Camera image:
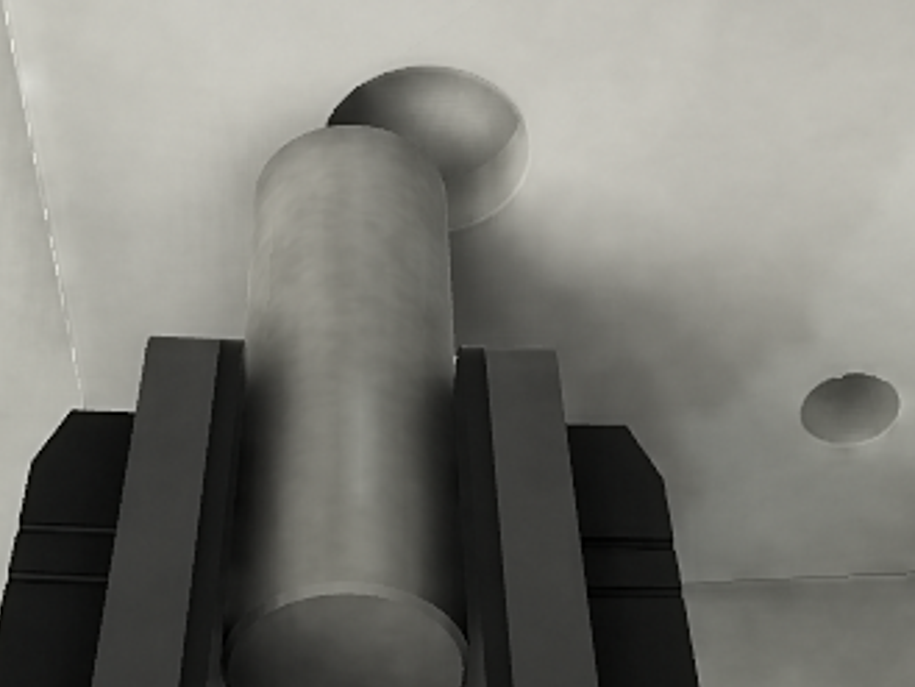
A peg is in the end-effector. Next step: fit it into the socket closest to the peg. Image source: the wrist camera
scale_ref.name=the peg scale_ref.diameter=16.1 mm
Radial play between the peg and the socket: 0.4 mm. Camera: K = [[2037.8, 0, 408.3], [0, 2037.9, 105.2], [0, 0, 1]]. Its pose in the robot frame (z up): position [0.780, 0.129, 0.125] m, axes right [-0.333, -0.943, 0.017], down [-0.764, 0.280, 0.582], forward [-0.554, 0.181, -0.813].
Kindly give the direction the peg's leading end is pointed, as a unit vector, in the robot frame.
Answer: [-0.01, 0.00, -1.00]
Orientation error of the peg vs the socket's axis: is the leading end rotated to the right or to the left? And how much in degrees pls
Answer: 0°
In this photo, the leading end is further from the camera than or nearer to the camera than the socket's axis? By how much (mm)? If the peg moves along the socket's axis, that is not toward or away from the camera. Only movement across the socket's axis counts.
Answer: 4.0 mm further
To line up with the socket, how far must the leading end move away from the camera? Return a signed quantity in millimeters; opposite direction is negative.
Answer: -4.0
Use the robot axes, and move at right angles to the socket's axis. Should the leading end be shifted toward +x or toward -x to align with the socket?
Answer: +x
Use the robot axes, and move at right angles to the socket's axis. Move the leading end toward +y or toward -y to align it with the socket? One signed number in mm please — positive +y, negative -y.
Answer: -7.3
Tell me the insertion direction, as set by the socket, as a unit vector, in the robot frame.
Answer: [0.00, 0.00, -1.00]
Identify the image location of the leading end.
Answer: (350, 198)
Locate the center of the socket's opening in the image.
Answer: (425, 153)
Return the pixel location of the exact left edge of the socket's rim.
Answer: (321, 154)
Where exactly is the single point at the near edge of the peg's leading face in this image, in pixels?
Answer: (348, 121)
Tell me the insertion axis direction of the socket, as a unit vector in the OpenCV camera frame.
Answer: [-0.02, -0.58, 0.81]
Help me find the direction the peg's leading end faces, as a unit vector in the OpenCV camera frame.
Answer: [-0.02, -0.58, 0.82]
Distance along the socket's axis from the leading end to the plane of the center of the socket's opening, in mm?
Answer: 0.9 mm
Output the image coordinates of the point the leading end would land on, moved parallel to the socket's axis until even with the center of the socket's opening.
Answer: (350, 192)
